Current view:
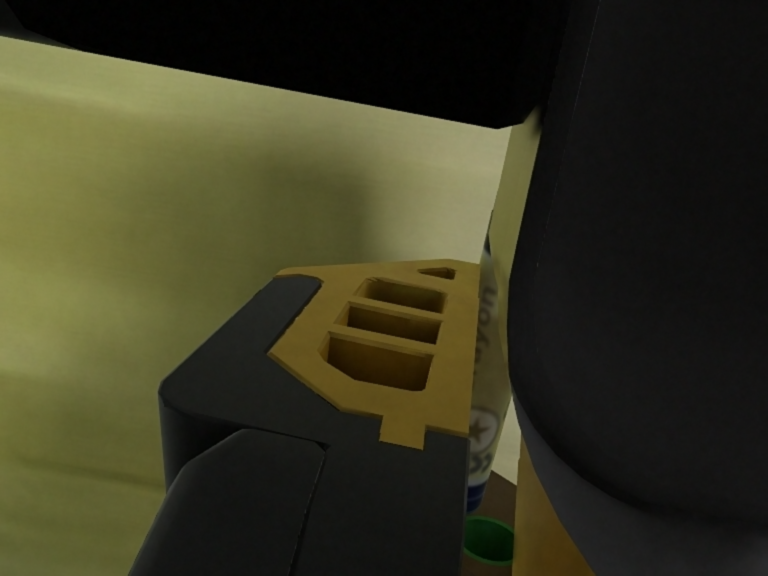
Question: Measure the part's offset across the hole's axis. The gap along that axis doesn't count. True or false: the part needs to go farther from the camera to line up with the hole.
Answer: False
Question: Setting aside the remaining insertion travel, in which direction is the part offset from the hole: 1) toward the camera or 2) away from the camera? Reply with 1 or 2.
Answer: 2
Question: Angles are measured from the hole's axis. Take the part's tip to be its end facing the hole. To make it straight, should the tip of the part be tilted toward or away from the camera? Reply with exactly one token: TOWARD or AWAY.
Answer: TOWARD
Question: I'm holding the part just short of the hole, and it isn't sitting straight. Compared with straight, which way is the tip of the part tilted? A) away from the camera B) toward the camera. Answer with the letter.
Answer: A
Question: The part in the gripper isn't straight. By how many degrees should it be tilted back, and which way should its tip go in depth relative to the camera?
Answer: 8°, tip toward the camera
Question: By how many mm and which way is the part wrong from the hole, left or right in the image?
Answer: 8.0 mm left
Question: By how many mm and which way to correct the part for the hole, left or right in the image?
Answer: 8.0 mm right
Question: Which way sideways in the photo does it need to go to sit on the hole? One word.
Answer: right
